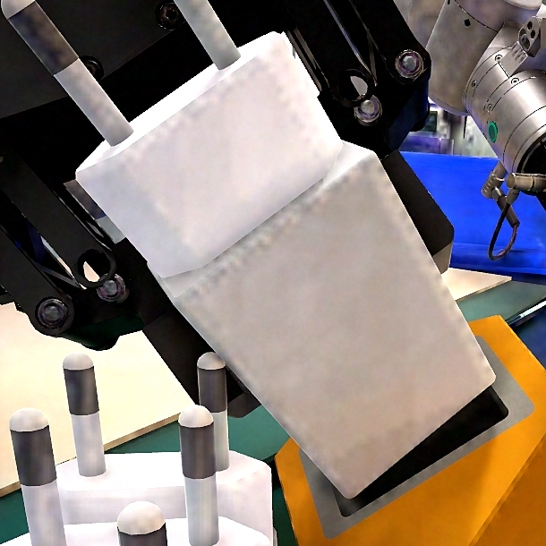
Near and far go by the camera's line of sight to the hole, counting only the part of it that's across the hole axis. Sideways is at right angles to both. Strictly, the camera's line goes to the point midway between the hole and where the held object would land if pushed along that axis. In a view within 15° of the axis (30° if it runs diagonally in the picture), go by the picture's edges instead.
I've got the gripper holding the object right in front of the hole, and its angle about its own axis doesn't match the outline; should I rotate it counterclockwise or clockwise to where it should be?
Rotate it 12.0° clockwise.
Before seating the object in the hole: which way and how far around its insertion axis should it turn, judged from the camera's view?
clockwise 12.0°
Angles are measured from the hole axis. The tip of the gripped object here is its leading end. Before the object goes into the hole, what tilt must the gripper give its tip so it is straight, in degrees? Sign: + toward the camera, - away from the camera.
-2.4°
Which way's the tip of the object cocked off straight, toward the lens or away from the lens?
Toward
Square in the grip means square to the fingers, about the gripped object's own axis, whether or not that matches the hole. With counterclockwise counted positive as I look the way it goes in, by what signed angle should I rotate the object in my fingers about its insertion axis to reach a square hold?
-5.9°
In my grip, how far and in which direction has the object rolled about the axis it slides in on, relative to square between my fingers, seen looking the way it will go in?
5.9° counterclockwise
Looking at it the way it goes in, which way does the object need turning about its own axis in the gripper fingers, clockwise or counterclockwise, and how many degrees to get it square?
5.9° clockwise
